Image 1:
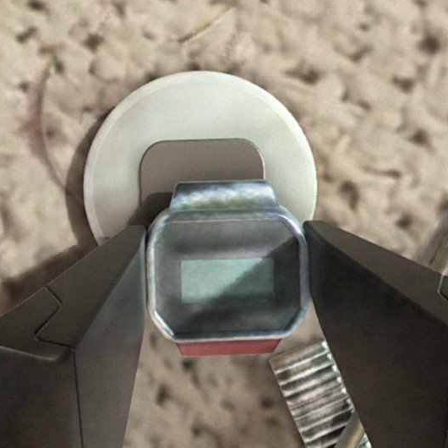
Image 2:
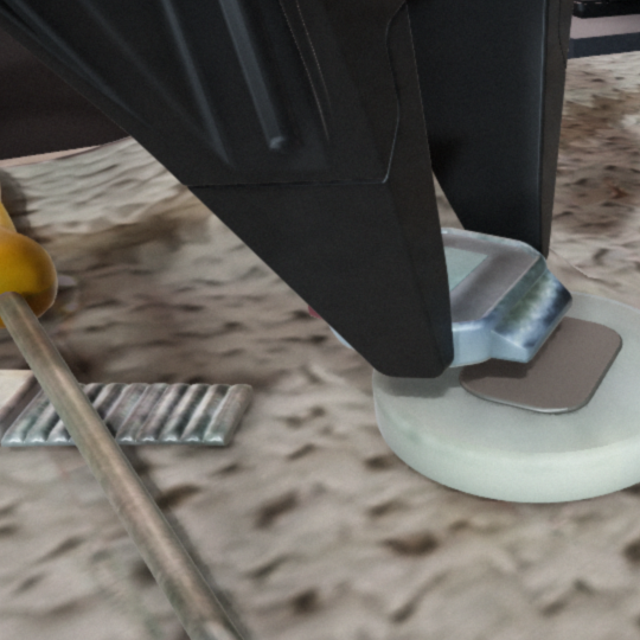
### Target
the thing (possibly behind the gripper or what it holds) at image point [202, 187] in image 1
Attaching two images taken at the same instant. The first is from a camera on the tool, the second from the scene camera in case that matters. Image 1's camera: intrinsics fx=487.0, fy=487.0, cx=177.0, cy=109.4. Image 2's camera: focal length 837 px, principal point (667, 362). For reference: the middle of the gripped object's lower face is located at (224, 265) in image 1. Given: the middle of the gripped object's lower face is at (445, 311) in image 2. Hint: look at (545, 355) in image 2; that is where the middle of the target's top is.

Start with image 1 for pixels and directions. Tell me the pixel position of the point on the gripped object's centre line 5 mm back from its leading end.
(226, 273)

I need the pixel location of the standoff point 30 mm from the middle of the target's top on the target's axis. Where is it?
(210, 216)

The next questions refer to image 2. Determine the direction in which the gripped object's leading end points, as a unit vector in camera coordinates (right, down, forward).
[-0.09, 0.84, 0.53]

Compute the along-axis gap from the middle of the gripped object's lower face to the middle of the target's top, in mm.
7 mm

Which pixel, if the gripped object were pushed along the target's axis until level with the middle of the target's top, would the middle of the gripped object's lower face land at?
(446, 347)

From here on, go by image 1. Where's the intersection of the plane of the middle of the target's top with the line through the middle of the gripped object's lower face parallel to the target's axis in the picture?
(221, 255)

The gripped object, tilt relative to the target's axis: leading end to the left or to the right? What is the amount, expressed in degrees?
0 degrees

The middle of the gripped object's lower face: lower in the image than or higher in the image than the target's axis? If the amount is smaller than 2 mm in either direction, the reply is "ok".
lower

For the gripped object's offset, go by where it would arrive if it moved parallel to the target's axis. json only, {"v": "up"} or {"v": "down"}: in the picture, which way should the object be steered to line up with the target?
{"v": "up"}

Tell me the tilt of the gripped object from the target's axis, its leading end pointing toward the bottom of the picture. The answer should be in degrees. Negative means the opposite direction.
0

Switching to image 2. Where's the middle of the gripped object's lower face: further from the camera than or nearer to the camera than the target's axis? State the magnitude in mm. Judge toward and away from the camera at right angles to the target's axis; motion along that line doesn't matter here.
further, 3 mm

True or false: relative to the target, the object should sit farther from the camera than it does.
False
